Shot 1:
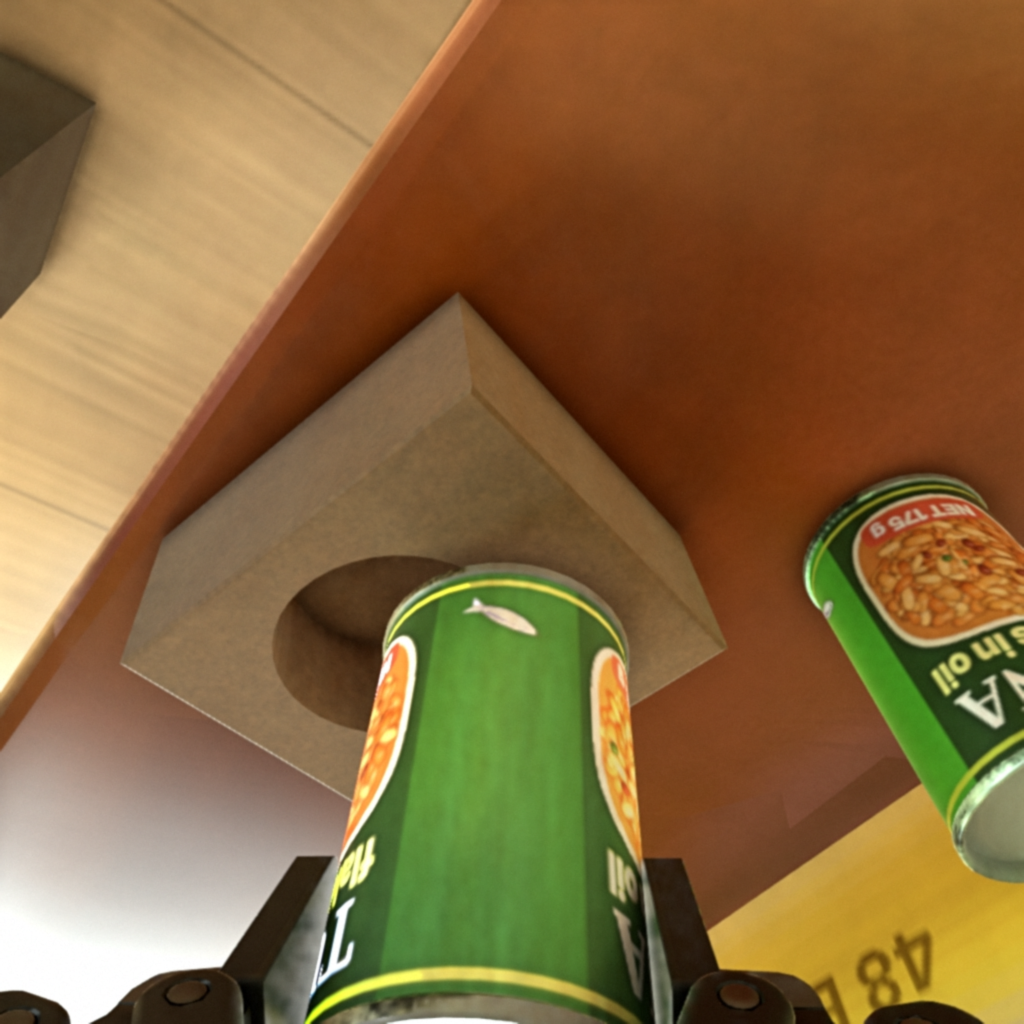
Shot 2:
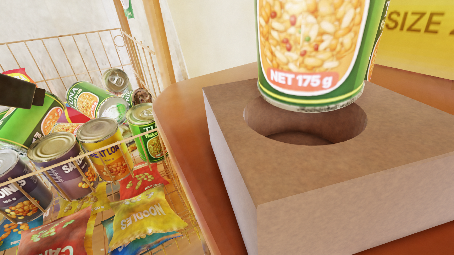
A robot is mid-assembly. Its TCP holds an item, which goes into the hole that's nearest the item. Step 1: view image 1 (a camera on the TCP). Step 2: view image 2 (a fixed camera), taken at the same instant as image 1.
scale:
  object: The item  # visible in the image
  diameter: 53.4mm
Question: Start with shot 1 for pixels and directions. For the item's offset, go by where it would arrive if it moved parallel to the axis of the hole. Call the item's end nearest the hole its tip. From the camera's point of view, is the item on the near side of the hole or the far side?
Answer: The near side.
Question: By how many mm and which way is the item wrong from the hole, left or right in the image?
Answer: 23.6 mm right
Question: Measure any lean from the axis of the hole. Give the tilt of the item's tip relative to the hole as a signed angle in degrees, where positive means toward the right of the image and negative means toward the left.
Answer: +9°
